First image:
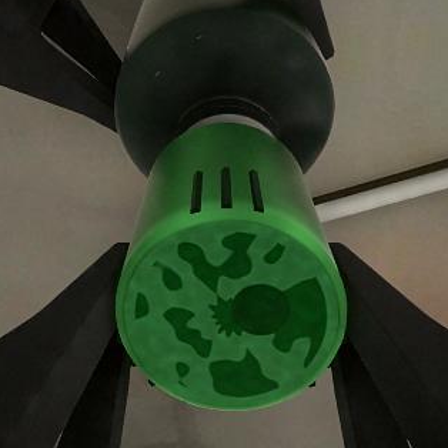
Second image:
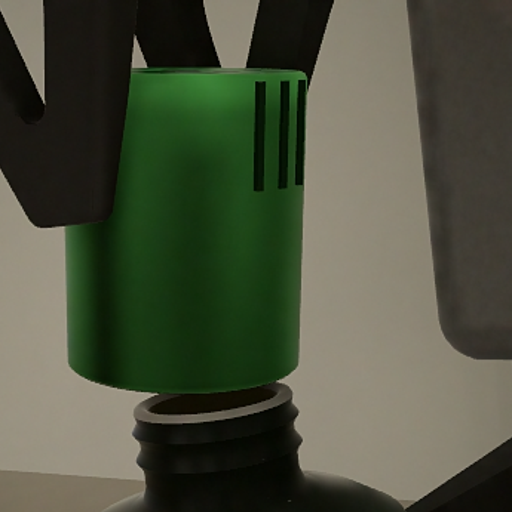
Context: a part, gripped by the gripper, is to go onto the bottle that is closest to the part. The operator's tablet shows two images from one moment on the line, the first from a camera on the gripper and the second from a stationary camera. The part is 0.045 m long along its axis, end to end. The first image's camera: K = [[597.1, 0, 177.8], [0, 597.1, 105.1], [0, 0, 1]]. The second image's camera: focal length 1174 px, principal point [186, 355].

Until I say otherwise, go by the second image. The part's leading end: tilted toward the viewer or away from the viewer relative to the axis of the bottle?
away
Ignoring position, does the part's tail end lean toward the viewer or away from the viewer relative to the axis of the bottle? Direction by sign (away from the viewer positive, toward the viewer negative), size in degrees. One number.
-6
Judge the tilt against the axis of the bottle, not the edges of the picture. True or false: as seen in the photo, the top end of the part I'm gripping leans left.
False
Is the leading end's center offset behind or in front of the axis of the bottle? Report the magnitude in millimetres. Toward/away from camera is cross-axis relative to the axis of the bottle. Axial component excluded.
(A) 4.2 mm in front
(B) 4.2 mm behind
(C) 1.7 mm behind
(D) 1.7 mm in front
B
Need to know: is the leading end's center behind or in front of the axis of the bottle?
behind
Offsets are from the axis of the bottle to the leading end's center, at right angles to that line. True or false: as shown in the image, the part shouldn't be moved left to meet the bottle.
True
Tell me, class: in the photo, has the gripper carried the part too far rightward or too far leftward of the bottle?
It has carried it too far leftward.
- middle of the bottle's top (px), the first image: [227, 164]
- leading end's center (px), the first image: [225, 197]
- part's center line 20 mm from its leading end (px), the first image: [227, 240]
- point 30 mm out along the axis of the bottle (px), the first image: [233, 247]
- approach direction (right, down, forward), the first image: [0.04, -0.43, 0.90]
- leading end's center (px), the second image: [183, 361]
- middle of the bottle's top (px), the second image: [211, 396]
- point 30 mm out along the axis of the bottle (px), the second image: [185, 205]
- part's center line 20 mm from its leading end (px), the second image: [183, 237]
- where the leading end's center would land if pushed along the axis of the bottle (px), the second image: [187, 394]
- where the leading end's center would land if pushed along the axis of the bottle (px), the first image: [224, 184]
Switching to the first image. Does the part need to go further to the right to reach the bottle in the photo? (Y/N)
Y
